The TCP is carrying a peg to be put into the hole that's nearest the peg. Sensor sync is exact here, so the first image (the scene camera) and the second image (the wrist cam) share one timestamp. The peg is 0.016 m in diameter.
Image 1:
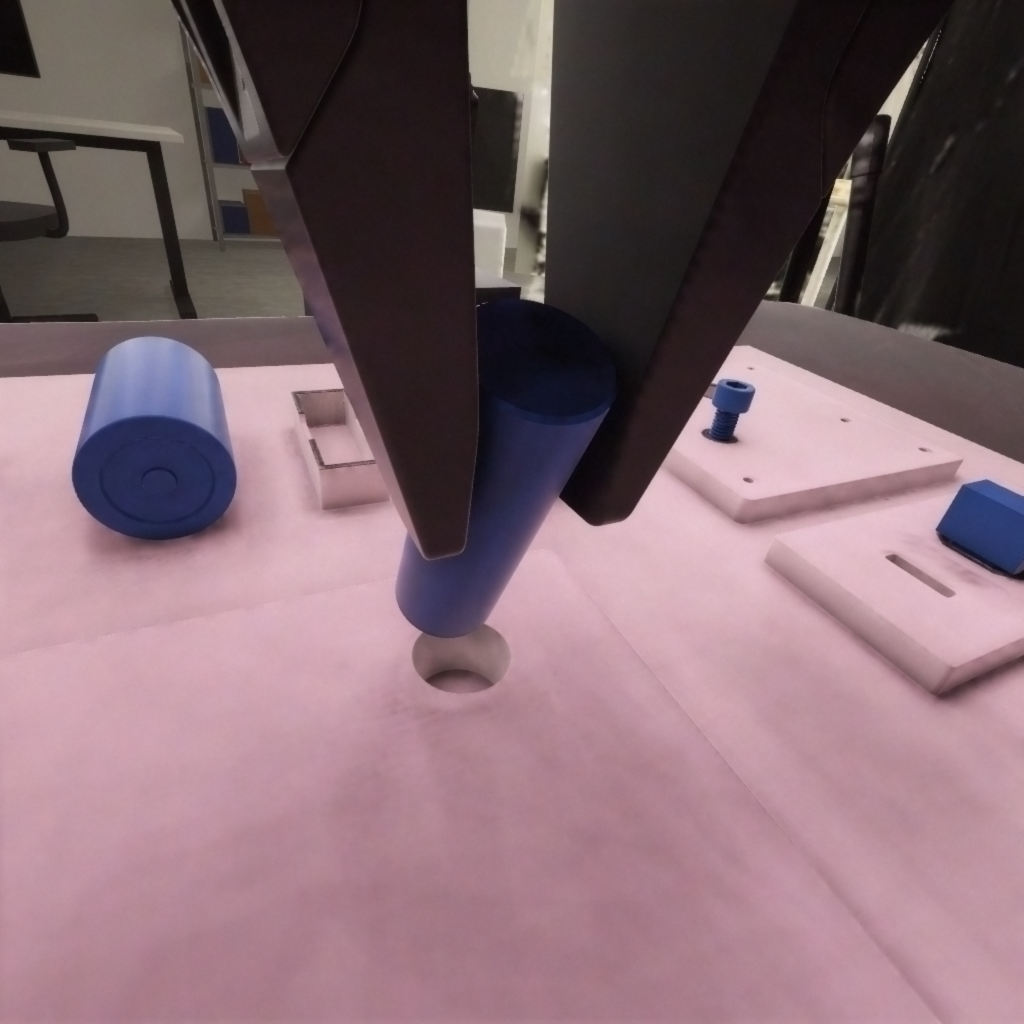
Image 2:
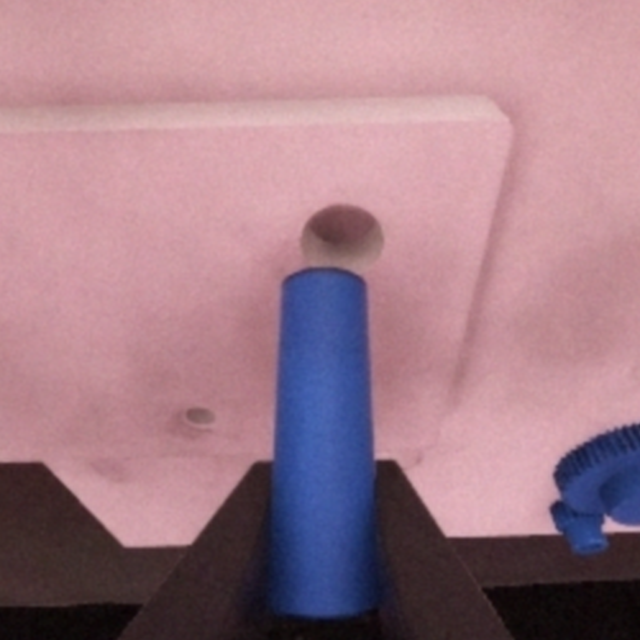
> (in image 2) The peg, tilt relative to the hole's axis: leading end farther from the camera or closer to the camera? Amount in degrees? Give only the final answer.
Closer, 25°
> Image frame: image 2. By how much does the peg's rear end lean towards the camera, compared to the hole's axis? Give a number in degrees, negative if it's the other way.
-25
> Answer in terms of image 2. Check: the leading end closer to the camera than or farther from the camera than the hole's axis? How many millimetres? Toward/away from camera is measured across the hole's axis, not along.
Closer, 0.2 mm
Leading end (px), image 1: (445, 591)
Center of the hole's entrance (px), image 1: (462, 653)
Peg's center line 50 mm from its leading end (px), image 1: (538, 354)
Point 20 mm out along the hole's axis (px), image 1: (469, 563)
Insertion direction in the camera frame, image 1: [-0.10, 0.84, 0.54]
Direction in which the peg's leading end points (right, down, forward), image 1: [-0.26, 0.54, 0.80]
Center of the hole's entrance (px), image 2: (342, 243)
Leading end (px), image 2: (324, 287)
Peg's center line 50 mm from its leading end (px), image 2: (324, 605)
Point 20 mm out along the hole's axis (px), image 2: (344, 305)
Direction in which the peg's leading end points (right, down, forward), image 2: [-0.02, -0.93, 0.36]
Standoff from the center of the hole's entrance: 15.1 mm
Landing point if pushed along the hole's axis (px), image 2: (324, 243)
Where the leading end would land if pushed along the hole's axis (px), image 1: (442, 657)
